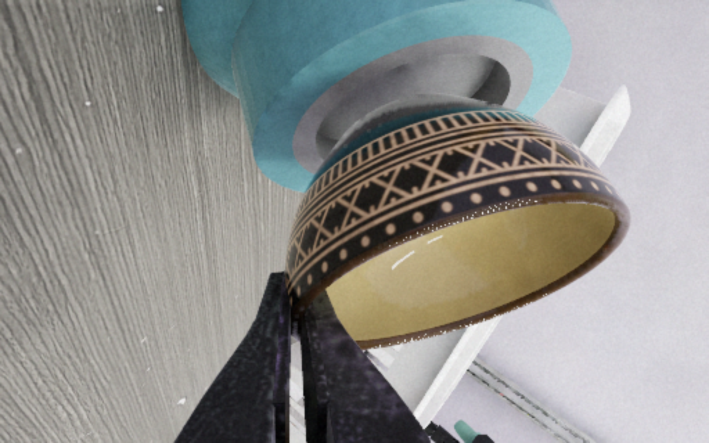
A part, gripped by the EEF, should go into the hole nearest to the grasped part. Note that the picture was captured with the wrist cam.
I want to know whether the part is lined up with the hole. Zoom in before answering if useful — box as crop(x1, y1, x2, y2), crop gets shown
crop(150, 0, 570, 420)
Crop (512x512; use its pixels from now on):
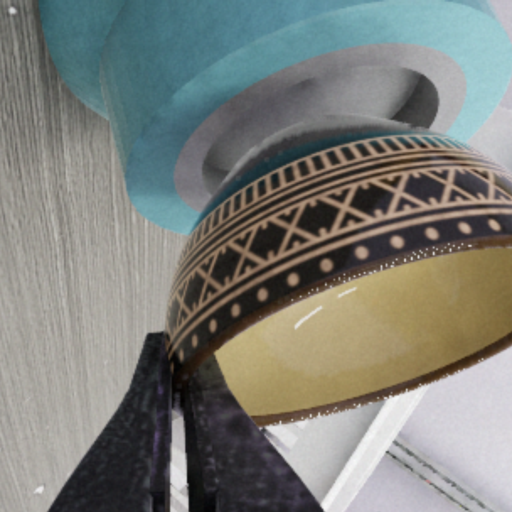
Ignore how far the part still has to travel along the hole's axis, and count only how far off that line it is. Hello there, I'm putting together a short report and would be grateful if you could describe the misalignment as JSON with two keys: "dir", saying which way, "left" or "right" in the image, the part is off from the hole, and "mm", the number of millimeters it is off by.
{"dir": "left", "mm": 6}
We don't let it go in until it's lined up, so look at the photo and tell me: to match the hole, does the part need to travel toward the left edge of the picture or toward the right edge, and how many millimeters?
Toward the right edge, 6 mm
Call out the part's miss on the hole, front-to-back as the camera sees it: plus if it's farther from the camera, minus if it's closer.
-20 mm
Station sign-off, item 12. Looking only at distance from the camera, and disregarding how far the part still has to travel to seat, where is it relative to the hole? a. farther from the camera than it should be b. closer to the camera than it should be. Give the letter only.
b
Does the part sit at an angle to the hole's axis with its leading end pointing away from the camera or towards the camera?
away
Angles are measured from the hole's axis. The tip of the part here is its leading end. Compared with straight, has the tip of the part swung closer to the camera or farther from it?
farther
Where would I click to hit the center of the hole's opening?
[320, 147]
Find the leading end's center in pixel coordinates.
[310, 171]
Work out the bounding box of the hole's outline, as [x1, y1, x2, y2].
[201, 65, 439, 209]
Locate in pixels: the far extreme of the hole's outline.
[336, 193]
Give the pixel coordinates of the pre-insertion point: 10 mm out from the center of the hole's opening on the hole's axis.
[329, 172]
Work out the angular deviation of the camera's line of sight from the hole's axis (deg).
63°
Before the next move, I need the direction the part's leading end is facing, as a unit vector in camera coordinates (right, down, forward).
[-0.26, -0.86, 0.44]
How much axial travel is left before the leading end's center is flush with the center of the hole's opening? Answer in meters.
0.017 m
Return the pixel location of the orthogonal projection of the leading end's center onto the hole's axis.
[336, 190]
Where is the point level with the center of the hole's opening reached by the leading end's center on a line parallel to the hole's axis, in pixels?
[293, 125]
